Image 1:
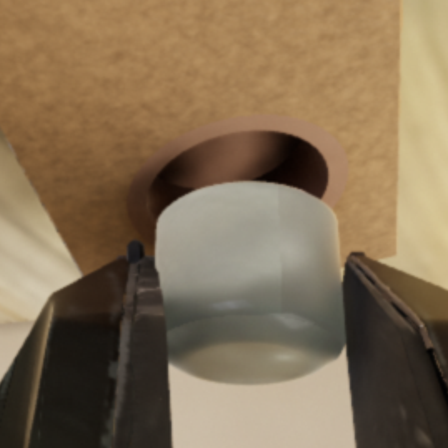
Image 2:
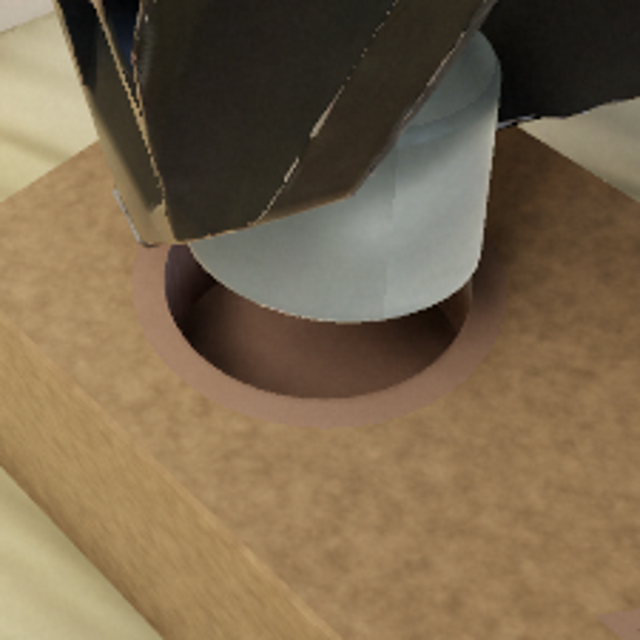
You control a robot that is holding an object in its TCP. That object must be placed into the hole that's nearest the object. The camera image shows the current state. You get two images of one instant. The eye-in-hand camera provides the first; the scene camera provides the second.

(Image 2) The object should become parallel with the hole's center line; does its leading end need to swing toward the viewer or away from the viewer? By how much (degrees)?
Away, 12°
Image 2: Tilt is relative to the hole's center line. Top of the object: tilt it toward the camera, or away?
Toward
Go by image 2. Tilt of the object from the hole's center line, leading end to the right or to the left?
Left
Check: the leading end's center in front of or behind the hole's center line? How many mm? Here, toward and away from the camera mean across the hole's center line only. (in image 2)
In front, 1 mm
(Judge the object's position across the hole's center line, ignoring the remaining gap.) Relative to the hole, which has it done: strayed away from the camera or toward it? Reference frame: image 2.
toward
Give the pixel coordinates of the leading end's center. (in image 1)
[245, 226]
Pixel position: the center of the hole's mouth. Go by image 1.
[237, 194]
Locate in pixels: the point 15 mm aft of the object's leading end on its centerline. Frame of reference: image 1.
[247, 340]
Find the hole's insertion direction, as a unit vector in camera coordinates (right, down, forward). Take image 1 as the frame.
[-0.11, -0.81, 0.58]
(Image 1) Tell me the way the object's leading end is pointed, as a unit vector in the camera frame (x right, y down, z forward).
[0.05, -0.89, 0.46]
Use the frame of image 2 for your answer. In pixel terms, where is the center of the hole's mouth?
[314, 277]
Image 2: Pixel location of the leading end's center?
[329, 234]
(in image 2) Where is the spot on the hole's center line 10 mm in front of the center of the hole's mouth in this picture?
[312, 189]
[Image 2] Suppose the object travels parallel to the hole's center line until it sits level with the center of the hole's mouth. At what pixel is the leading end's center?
[330, 290]
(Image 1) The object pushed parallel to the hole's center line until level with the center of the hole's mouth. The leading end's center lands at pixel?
[235, 185]
